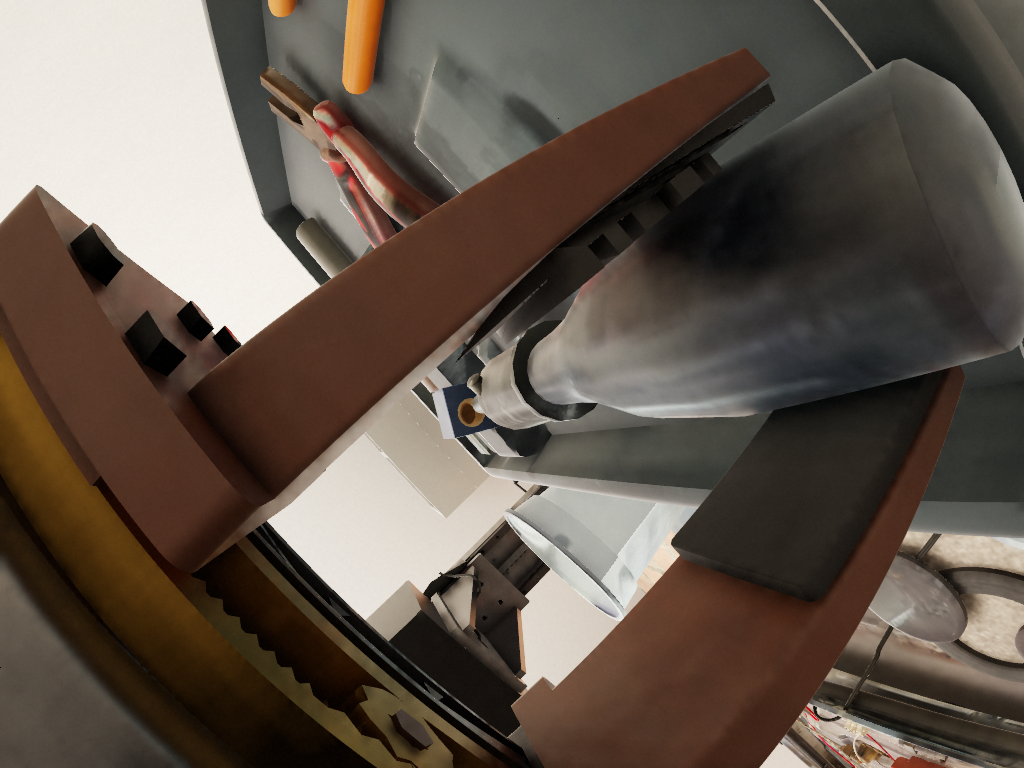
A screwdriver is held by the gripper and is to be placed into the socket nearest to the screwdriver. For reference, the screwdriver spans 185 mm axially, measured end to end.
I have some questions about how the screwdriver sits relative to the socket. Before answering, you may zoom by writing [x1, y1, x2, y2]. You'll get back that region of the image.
[430, 350, 530, 450]
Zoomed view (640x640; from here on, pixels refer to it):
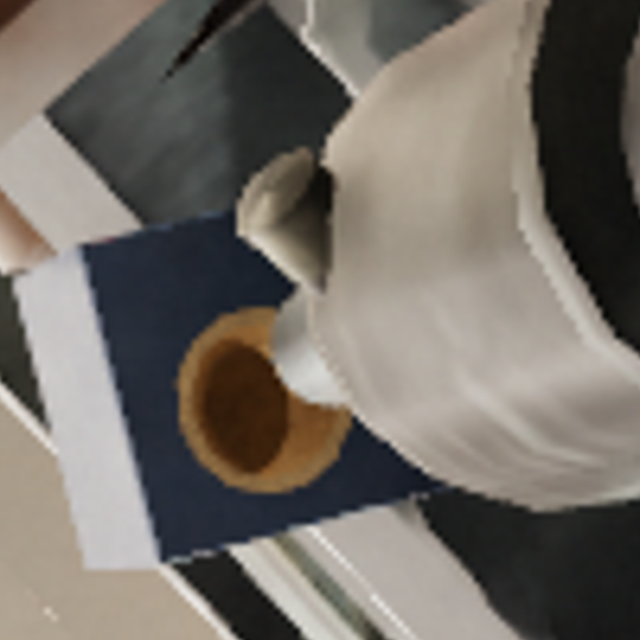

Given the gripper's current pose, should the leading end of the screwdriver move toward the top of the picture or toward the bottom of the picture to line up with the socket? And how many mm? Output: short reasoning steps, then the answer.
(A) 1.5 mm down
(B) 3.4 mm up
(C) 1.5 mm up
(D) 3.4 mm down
Leading end at (328, 345), socket at (265, 400)
Gap along the axis ≈ 0.7 mm
Pushed straight in, it lands at (325, 345)
Its miss has a component of 55.8 px toward the top of the picture
Scale that way ≈ 16.35 px/mm
Offset = 55.8 / 16.35 = 3.4 mm
Answer: D

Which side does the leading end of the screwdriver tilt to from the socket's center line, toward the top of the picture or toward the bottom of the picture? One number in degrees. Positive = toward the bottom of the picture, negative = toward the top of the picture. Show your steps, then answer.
Leading end at (328, 345)
50 mm back along its center line: (598, 244)
If it were straight, that would be at (595, 266)
The difference has a component of 22.4 px toward the top of the picture
At about 21.23 px/mm, that's 22.4 / 21.23 = 1.1 mm
Its back end leans asin(1.1 / 50) = 1° that way, so its leading end points toward the bottom of the picture
Answer: 1

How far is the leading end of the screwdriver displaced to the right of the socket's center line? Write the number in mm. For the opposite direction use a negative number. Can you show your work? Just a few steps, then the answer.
Leading end at (328, 345), socket at (265, 400)
Gap along the axis ≈ 0.7 mm
Pushed straight in, it lands at (325, 345)
Its miss has a component of 60.5 px to the right
Scale that way ≈ 15.91 px/mm
Offset = 60.5 / 15.91 = 3.8 mm
Answer: 3.8
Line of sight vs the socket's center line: 14°
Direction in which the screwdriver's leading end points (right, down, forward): [-0.31, 0.13, 0.94]
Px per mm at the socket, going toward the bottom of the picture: 16.4
